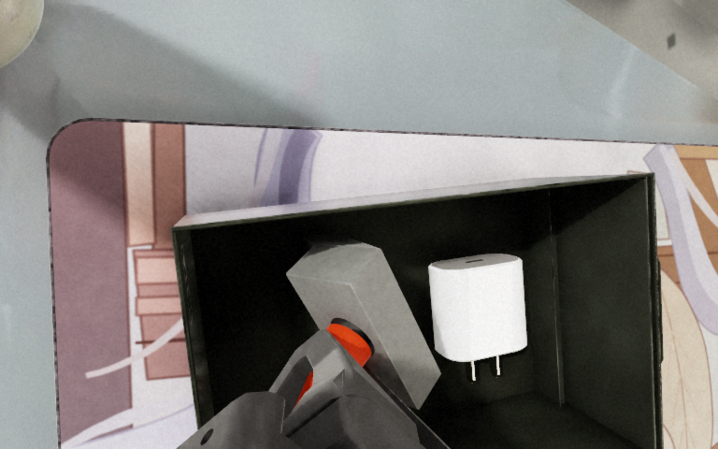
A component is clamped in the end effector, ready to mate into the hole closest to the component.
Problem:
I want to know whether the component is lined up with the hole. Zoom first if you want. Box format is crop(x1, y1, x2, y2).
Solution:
crop(300, 290, 400, 390)
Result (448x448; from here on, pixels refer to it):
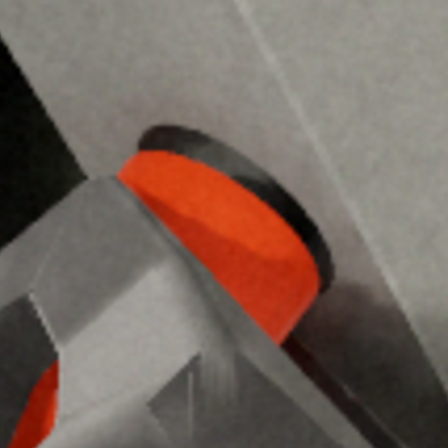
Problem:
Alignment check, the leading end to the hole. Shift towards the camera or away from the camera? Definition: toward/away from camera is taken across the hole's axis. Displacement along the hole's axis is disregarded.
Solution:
Towards
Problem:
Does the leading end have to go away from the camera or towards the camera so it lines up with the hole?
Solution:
Towards
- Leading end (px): (220, 229)
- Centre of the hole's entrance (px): (233, 212)
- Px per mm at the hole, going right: 12.6
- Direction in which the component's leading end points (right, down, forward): [0.52, -0.64, 0.57]
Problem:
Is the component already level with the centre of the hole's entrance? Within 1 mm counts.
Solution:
Yes
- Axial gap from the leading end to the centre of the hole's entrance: 1 mm
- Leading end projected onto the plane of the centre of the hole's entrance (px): (225, 223)
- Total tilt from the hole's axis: 4°
